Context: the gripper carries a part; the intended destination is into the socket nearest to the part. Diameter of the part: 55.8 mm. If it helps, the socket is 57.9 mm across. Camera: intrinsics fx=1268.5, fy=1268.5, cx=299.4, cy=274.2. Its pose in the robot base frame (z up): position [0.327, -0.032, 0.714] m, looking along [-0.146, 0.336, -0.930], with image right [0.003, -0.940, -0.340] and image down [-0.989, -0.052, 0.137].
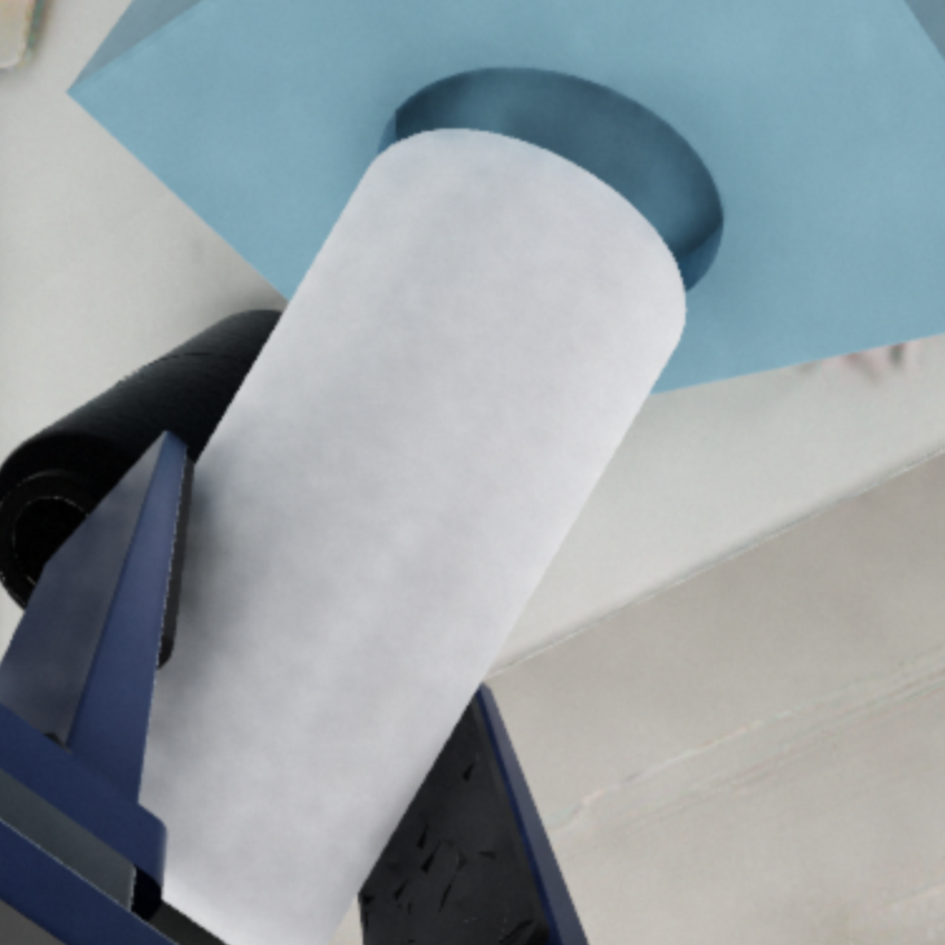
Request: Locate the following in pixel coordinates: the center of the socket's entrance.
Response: (541, 204)

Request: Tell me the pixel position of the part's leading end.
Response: (527, 242)

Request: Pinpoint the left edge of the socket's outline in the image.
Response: (377, 148)

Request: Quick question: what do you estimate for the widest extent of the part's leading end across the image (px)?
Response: 333

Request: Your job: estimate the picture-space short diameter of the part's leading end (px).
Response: 178

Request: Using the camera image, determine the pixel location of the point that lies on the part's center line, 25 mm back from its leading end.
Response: (457, 361)

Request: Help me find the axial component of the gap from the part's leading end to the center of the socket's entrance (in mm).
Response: 9.1

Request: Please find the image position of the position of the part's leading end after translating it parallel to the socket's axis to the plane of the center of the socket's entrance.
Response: (541, 202)

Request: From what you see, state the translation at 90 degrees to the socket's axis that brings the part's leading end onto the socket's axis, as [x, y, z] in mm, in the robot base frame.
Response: [-0.3, 0.0, -0.3]

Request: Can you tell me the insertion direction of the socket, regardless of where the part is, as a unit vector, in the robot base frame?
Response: [0.64, -0.11, -0.76]

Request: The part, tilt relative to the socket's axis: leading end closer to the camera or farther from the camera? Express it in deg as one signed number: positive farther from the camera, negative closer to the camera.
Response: -8

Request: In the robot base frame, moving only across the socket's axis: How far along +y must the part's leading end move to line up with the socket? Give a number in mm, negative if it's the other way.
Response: 0.0

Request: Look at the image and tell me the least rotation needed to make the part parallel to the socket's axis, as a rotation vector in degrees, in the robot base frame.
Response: [8, 5, 6]

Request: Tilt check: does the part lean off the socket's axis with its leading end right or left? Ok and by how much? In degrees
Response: 9° right

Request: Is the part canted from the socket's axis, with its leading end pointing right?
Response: Yes
